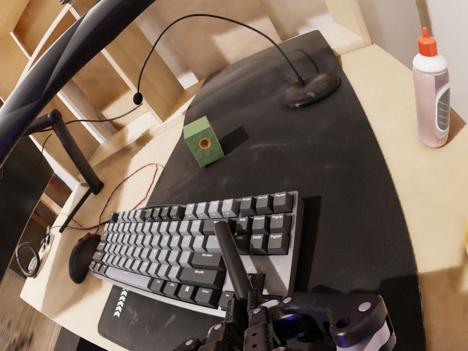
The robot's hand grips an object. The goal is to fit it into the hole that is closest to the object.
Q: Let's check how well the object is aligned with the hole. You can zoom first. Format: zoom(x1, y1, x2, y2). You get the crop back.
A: zoom(150, 110, 350, 310)
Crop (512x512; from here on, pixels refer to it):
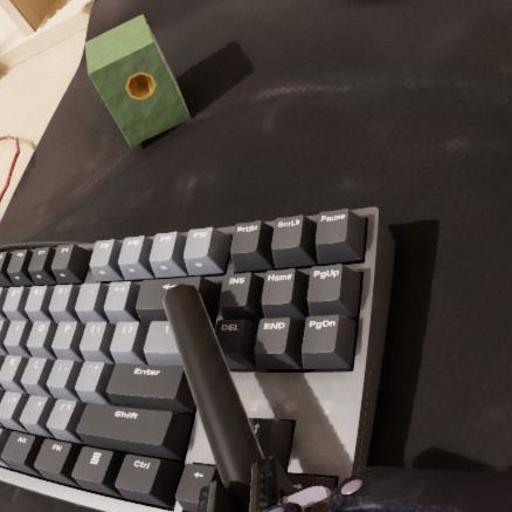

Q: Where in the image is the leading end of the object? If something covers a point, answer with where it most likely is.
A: [180, 295]

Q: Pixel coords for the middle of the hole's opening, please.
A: [140, 86]

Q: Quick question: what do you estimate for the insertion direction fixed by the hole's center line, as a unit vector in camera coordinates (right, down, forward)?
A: [-0.22, -0.55, 0.81]

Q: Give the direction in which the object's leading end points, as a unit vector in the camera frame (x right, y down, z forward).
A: [-0.28, -0.54, 0.79]

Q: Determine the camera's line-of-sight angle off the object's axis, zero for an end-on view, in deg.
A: 47 degrees

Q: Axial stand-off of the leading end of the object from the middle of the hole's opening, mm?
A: 185.6 mm

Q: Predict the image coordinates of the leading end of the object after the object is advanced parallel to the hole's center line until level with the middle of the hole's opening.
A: [127, 83]

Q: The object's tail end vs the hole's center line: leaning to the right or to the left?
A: right

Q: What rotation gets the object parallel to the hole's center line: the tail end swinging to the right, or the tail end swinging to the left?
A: left

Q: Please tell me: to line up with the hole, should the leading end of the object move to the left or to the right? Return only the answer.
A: right

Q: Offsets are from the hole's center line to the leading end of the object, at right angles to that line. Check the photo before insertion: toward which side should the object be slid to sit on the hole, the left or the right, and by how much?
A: The right, 7.5 mm

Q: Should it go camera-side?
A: No.

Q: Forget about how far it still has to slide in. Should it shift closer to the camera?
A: No
